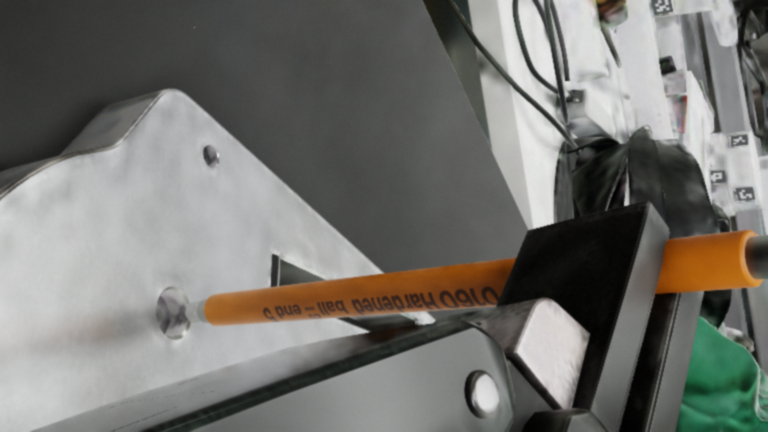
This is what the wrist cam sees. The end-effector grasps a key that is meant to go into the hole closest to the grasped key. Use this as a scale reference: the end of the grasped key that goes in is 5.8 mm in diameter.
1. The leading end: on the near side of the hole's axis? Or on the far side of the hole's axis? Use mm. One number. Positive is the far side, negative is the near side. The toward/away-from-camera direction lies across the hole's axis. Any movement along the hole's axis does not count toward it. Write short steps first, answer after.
Leading end at [192, 312], hole at [174, 313]
Gap along the axis ≈ 5.0 mm
Pushed straight in, it lands at [175, 314]
Its miss has a component of 1.4 px to the far side
Scale that way ≈ 2.68 px/mm
Offset = 1.4 / 2.68 = 0.5 mm
=> +0.5
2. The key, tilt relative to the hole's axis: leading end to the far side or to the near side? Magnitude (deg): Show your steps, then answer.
If it were straight, the key would be seen about 51° from end-on
It's seen about 31° from end-on
Its tail end leans 51 - 31 = 20° to the near side, so its leading end points to the far side
=> far side, 20 degrees
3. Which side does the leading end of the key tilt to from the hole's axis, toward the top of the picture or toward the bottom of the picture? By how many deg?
up, 1 degree
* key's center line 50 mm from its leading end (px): [321, 299]
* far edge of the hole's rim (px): [189, 310]
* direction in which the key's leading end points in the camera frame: [-0.68, 0.13, 0.72]
